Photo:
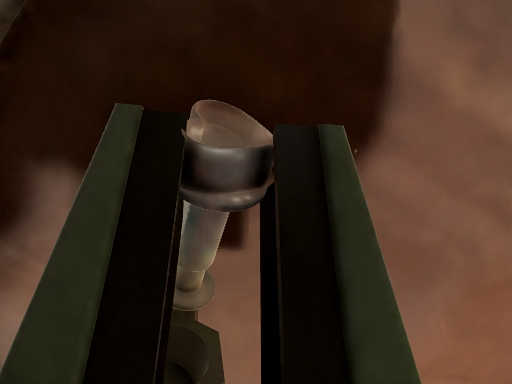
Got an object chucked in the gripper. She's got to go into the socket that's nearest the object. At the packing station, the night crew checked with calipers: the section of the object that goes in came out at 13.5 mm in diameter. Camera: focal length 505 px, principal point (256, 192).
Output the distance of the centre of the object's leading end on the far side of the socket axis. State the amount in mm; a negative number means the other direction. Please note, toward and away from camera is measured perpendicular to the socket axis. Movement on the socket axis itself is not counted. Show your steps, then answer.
Leading end at (184, 288), socket at (176, 356)
Gap along the axis ≈ 12.5 mm
Pushed straight in, it lands at (174, 318)
Its miss has a component of 35.4 px to the far side
Scale that way ≈ 3.91 px/mm
Offset = 35.4 / 3.91 = 9.1 mm
=> 9.1
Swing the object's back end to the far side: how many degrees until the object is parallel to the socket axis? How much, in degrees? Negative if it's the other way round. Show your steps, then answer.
Leading end at (184, 288)
30 mm back along its center line: (213, 181)
If it were straight, that would be at (214, 193)
The difference has a component of 11.2 px to the far side
At about 3.64 px/mm, that's 11.2 / 3.64 = 3.1 mm
Its back end leans asin(3.1 / 30) = 6° that way, so its leading end points to the near side
=> -6
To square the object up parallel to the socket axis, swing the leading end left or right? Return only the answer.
left
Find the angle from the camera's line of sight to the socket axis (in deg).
29°
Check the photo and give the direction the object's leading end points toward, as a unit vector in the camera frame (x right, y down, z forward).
[-0.26, 0.77, 0.58]
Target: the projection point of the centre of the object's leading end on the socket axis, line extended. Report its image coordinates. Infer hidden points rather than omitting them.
(186, 327)
